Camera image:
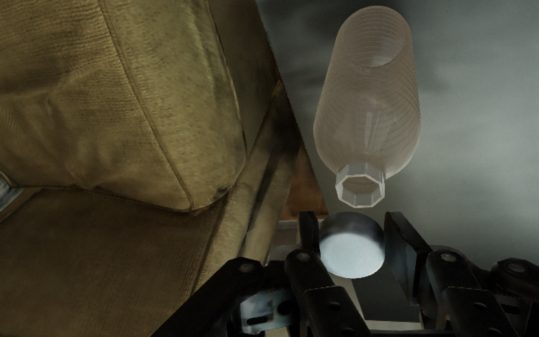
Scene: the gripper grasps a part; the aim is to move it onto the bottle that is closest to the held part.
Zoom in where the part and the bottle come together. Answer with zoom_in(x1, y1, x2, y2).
zoom_in(300, 150, 460, 310)
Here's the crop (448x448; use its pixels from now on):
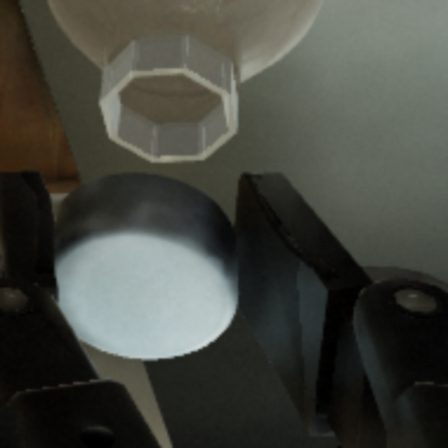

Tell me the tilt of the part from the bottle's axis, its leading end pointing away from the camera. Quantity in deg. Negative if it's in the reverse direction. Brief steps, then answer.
Leading end at (141, 240)
10 mm back along its center line: (137, 285)
If it were straight, that would be at (136, 289)
The difference has a component of 4.5 px closer to the camera
At about 3.91 px/mm, that's 4.5 / 3.91 = 1.2 mm
Its back end leans asin(1.2 / 10) = 7° that way, so its leading end points farther from the camera
So: 7

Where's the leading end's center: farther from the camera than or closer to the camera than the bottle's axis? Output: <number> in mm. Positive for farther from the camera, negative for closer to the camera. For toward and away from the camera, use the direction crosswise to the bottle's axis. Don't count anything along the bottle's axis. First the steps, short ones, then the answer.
Leading end at (141, 240), bottle at (167, 117)
Gap along the axis ≈ 26.0 mm
Pushed straight on, it lands at (150, 129)
Its miss has a component of 14.1 px farther from the camera
Scale that way ≈ 3.95 px/mm
Offset = 14.1 / 3.95 = 3.6 mm
So: 3.6
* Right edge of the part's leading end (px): (236, 251)
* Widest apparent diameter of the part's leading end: 187 px
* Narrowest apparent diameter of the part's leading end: 132 px
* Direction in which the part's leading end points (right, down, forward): [0.23, -0.55, 0.80]
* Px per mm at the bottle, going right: 5.7
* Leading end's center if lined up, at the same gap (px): (159, 228)
